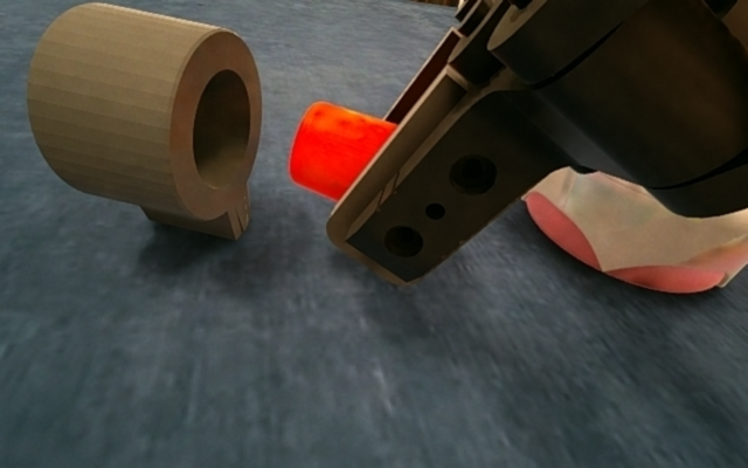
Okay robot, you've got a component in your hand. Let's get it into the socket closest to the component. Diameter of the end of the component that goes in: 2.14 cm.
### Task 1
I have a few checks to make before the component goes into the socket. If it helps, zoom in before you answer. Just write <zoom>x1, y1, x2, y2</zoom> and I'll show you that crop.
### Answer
<zoom>140, 0, 450, 310</zoom>
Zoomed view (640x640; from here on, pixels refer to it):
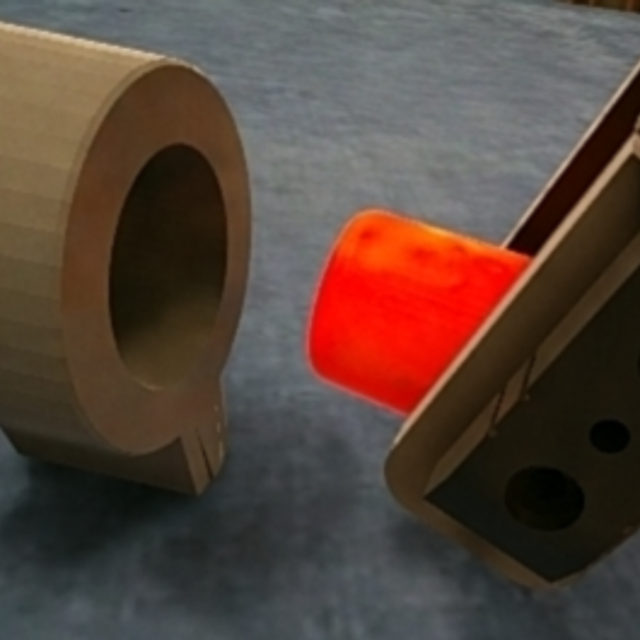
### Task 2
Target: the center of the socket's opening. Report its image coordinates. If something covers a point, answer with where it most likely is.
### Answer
(176, 271)
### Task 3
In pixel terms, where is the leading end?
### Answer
(334, 290)
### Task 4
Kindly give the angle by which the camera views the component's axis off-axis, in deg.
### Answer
78
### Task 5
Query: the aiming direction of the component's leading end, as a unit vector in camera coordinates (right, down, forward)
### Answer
[-0.94, -0.34, -0.04]
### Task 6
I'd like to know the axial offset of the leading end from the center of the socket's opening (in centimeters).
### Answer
1.7
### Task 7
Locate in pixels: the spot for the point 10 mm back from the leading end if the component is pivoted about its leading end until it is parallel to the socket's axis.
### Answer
(422, 310)
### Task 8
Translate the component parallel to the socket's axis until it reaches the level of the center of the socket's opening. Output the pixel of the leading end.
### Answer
(189, 259)
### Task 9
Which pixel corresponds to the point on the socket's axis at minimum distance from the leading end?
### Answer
(324, 304)
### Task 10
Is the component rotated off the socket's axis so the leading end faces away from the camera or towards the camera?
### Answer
Towards
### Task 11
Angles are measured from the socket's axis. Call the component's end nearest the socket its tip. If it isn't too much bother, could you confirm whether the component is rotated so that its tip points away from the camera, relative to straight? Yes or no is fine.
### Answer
No
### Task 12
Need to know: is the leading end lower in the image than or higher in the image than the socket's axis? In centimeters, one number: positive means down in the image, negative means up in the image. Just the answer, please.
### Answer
-0.2
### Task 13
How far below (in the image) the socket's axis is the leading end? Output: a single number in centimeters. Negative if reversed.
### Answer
-0.2
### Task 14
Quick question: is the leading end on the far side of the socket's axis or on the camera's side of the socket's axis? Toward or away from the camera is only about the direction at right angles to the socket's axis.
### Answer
Far side
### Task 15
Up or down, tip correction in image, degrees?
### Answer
Down 8°
